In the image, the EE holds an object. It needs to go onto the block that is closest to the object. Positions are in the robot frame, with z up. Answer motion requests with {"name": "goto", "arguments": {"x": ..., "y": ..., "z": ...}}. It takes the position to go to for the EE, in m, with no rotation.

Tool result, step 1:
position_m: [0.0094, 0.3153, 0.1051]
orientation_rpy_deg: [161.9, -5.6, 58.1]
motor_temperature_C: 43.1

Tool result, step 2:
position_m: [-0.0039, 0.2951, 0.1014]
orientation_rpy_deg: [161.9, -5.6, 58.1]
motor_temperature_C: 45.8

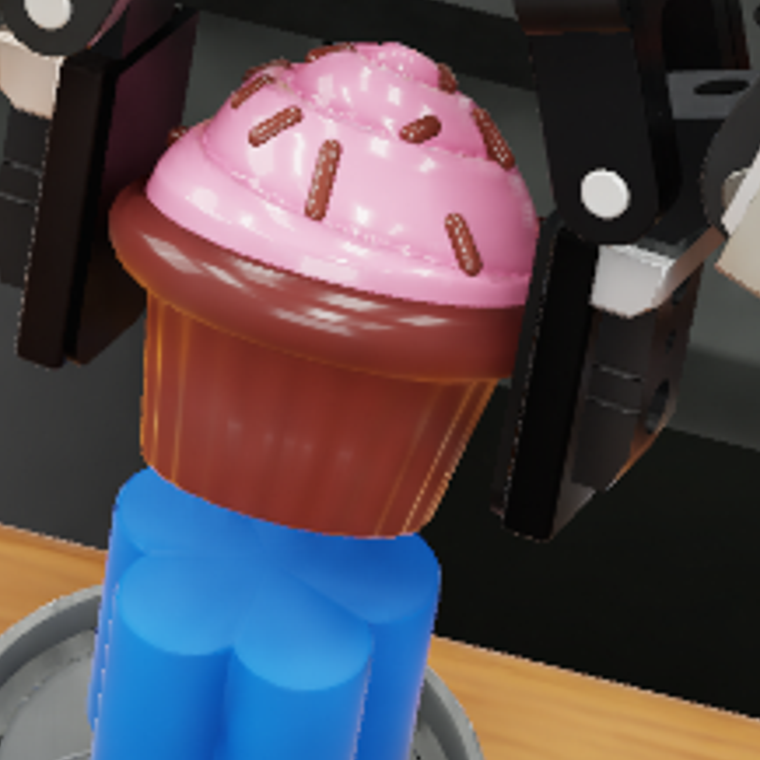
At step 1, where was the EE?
[0.0094, 0.3153, 0.1051]
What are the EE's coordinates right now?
[-0.0039, 0.2951, 0.1014]
